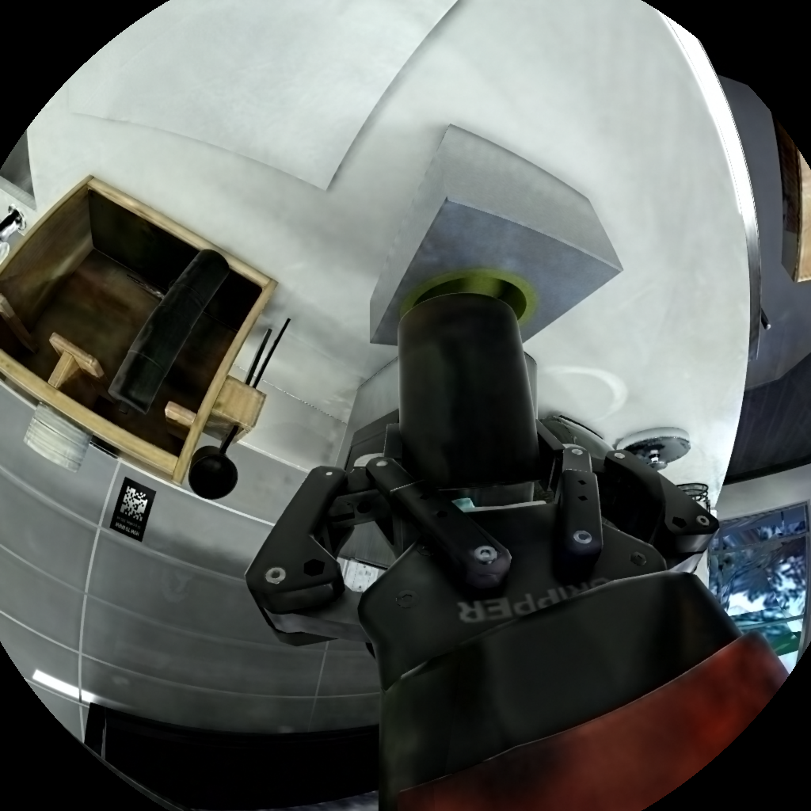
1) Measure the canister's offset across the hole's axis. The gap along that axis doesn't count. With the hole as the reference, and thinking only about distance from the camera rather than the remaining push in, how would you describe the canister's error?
Closer to the camera than the target

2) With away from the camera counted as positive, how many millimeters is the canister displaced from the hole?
-3.9 mm

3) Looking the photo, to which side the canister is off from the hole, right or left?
Left

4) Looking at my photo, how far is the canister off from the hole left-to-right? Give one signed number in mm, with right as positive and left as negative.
-7.4 mm

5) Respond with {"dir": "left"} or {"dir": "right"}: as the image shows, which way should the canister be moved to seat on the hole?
{"dir": "right"}
